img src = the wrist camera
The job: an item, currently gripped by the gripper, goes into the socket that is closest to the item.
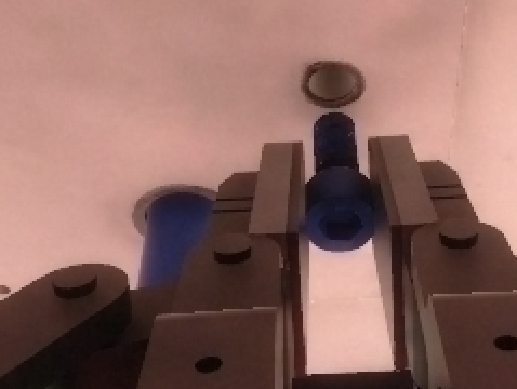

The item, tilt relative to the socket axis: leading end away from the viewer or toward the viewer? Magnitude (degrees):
away, 9.9 deg
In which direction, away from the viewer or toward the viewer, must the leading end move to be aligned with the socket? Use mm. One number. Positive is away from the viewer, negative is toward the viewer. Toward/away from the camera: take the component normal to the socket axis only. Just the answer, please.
-8.8
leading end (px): (333, 127)
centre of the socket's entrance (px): (331, 84)
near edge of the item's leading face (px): (332, 110)
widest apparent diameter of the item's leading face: 42 px
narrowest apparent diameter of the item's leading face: 34 px
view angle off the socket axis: 42.7 deg
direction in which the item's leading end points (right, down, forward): [-0.06, -0.50, 0.87]
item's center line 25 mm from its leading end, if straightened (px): (339, 231)
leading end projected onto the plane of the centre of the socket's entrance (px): (333, 117)
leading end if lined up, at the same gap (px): (332, 94)
